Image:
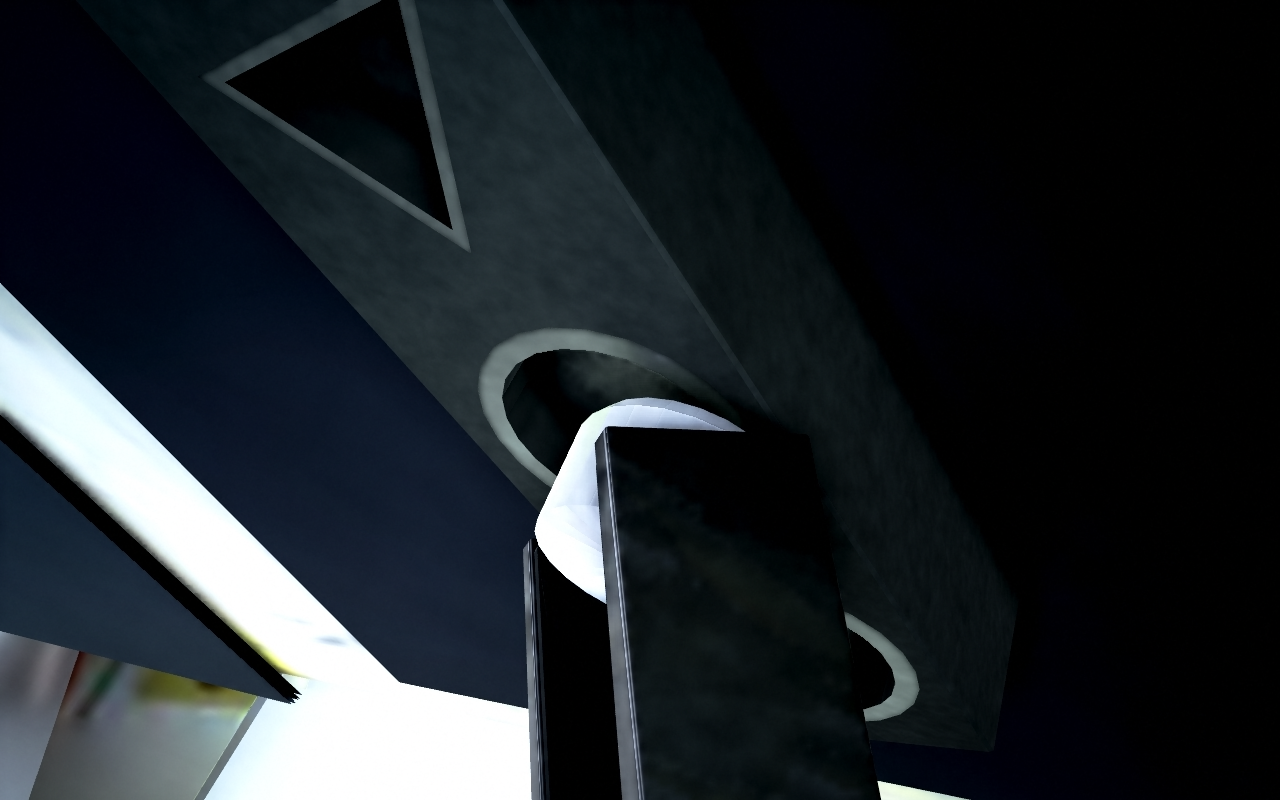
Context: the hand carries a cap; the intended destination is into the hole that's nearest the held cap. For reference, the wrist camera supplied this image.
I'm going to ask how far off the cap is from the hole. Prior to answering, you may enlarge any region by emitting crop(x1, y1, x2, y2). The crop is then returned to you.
crop(320, 90, 1030, 800)
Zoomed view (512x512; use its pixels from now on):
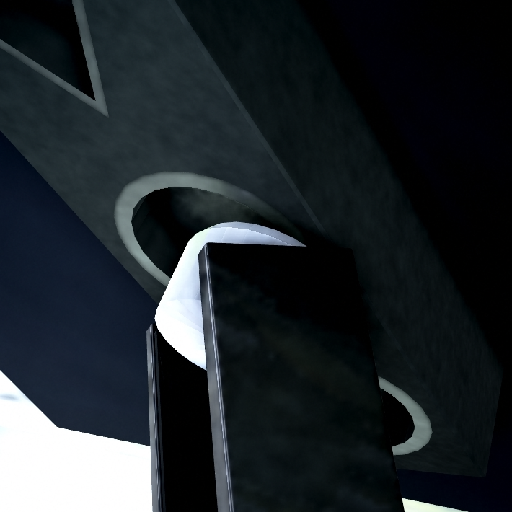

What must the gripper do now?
Tilt the cap's tail end 3.8° nearer to the camera, pivoting on its leading end. Shift the cap 9.8 mm to the left and 4.9 mm further from the camera. Then guide it straight in.
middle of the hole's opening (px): (214, 251)
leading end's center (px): (266, 269)
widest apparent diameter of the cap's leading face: 160 px
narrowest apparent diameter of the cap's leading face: 79 px
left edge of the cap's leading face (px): (194, 236)
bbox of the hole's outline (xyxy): [131, 186, 302, 307]
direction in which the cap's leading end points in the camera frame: [0.37, -0.76, 0.53]
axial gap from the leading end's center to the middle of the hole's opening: 2.0 mm
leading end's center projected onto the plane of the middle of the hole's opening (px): (270, 260)
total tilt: 3.8°
